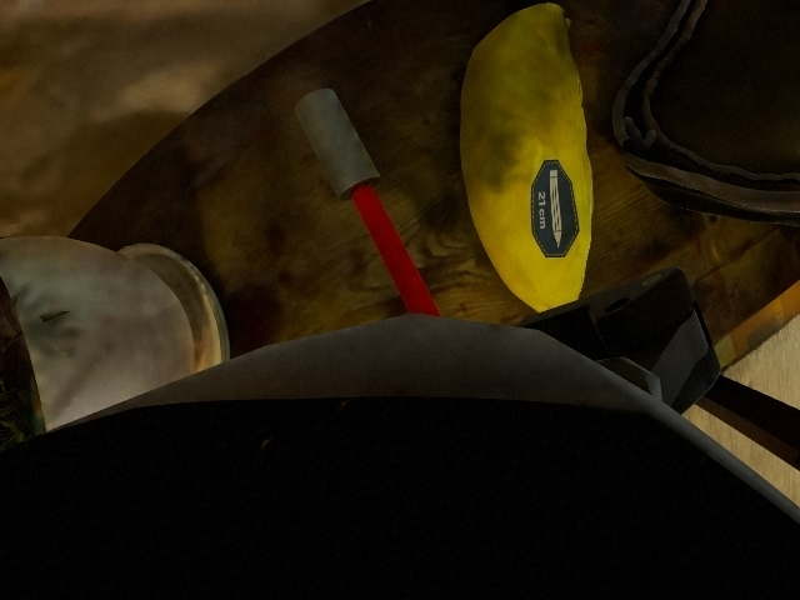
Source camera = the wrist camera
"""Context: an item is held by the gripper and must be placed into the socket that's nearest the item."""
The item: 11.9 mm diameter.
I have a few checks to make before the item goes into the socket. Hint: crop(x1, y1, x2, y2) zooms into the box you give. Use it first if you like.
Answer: crop(320, 140, 450, 270)
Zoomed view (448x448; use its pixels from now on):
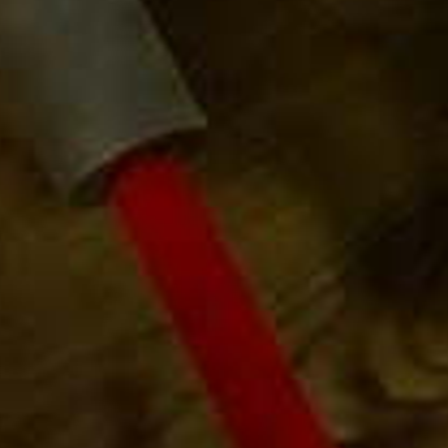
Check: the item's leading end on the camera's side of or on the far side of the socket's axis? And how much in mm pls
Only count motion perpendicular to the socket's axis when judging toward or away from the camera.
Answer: Hard to tell from this view: somewhere between 9 mm to the camera's side and 2 mm to the far side. A closer look or another angle would help.
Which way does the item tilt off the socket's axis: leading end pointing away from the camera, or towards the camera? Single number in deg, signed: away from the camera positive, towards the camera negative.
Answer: 21
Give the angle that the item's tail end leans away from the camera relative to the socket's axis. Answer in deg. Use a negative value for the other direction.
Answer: -21
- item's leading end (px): [142, 175]
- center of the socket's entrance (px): [138, 169]
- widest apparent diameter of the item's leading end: 74 px
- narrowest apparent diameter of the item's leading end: 43 px
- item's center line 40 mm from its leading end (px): [251, 384]
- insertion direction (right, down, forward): [-0.45, -0.89, -0.01]
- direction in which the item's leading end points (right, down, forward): [-0.42, -0.84, 0.34]
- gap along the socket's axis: 2 mm
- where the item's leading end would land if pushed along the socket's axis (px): [135, 161]
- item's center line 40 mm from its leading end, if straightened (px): [263, 409]
